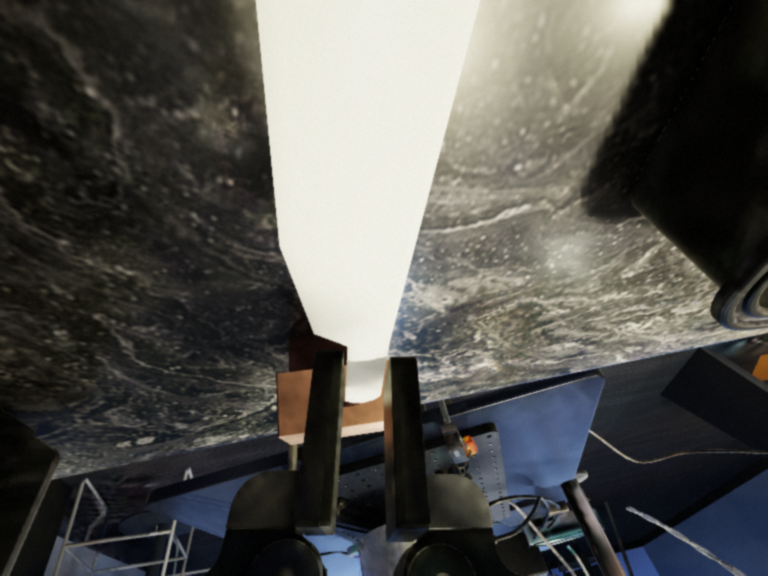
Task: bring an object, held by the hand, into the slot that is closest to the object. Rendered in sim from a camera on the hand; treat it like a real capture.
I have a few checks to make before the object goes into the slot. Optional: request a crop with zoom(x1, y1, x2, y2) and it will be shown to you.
zoom(300, 350, 400, 450)
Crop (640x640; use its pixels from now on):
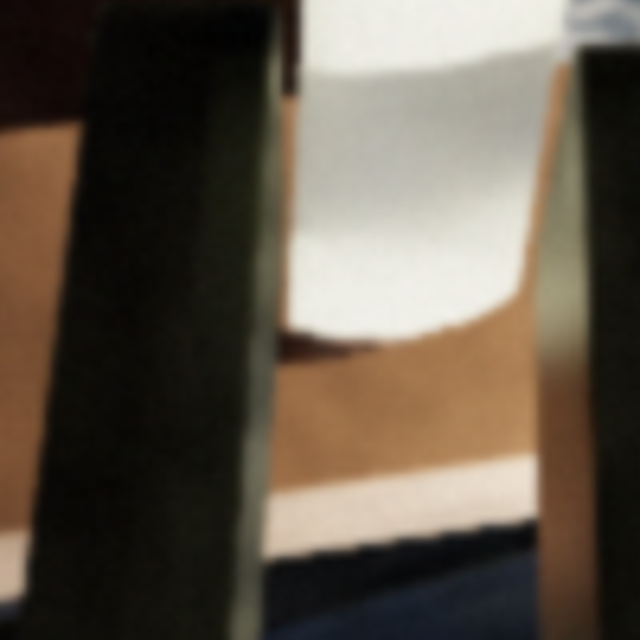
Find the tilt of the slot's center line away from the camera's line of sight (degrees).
9.3°
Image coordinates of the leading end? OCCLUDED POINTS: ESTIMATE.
(405, 324)
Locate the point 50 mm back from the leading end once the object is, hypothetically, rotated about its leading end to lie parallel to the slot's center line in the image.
(472, 105)
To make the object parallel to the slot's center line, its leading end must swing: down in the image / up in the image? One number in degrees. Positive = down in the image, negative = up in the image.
0.2
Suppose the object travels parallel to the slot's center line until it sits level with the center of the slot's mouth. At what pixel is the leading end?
(392, 365)
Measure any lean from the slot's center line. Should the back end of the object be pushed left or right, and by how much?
Right, 3.3°
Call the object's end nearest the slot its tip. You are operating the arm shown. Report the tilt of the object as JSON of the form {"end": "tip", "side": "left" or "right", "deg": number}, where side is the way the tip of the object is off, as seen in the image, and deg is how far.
{"end": "tip", "side": "right", "deg": 3.3}
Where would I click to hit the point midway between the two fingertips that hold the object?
(419, 110)
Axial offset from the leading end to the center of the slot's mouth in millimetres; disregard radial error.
Hard to tell from nearly end-on: probably 13 to 30 mm. A look from the side would help.
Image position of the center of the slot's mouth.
(317, 341)
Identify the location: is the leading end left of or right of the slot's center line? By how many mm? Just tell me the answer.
right, 4.9 mm
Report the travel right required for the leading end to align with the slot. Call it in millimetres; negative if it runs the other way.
-4.9
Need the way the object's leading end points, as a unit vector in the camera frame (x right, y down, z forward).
[-0.04, 0.44, 0.90]
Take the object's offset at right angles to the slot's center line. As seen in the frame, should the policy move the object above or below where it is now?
Above
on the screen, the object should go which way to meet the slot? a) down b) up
b
